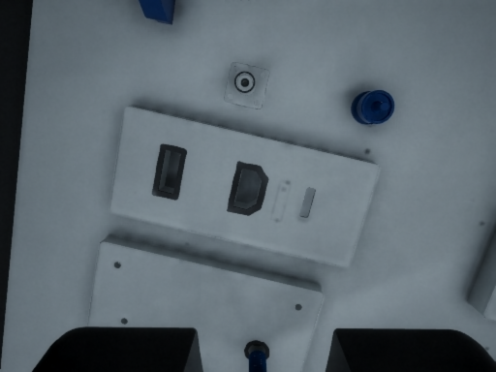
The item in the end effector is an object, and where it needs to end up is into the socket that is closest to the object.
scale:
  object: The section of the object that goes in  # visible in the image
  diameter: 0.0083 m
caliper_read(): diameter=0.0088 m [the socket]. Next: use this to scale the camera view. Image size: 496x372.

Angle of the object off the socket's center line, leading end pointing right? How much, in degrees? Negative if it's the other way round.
-1

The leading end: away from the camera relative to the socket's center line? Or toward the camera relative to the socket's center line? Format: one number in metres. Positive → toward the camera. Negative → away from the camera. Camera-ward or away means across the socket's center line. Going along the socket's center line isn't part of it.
0.0020
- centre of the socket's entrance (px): [256, 351]
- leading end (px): [257, 356]
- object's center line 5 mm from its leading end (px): [257, 364]
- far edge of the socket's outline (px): [256, 359]
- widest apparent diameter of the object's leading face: 17 px
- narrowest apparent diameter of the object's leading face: 15 px
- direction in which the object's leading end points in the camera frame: [0.02, -0.18, 0.98]
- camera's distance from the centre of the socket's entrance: 18.7 cm
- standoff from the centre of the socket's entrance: 0.0063 m
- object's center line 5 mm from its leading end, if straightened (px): [257, 364]
